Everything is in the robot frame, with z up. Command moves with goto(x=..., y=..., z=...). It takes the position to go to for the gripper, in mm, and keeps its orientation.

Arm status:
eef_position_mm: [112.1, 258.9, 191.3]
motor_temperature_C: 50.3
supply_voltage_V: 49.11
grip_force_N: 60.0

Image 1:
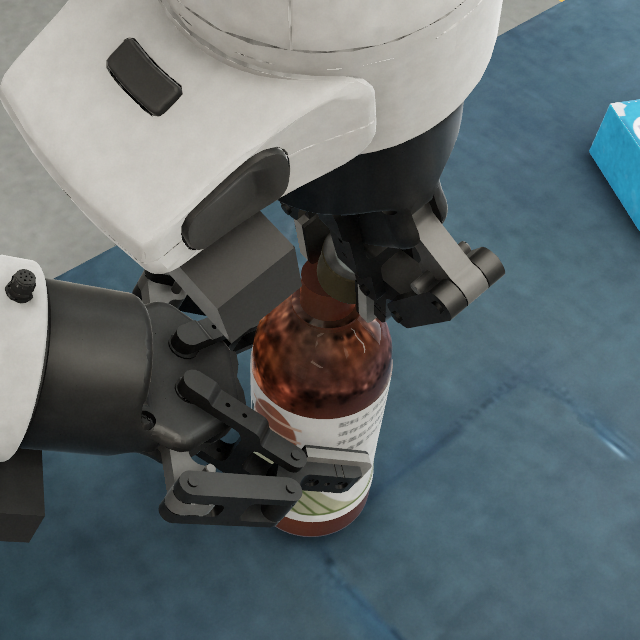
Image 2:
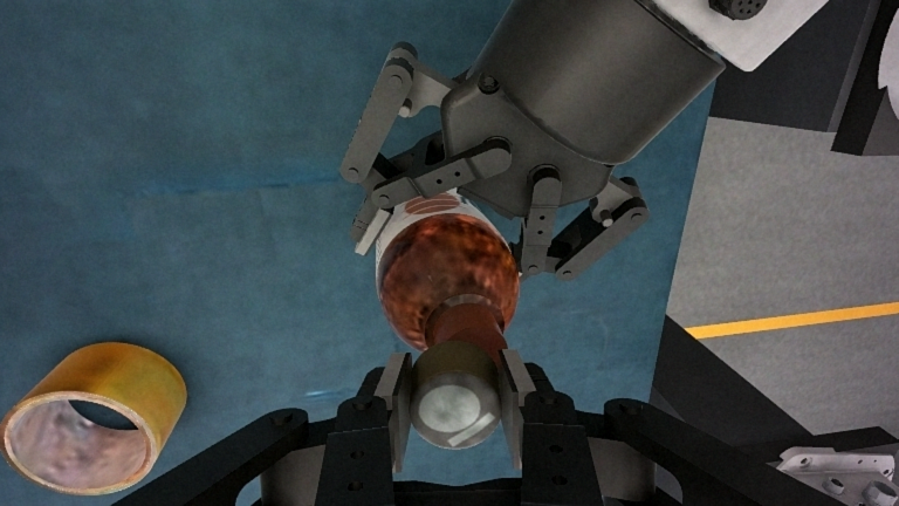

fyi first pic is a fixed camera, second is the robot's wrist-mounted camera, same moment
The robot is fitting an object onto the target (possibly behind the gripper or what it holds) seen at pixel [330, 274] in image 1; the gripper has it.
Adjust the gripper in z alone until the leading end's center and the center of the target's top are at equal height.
goto(x=112.1, y=258.9, z=187.1)

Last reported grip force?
60.0 N

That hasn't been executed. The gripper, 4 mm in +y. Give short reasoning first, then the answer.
Now at [112.1, 258.9, 191.3]
Move by [0.0, 4.0, 0.0]
x: 112.1 + 0.0 = 112.1
y: 258.9 + 4.0 = 262.9
z: 191.3 + 0.0 = 191.3
=> goto(x=112.1, y=262.9, z=191.3)
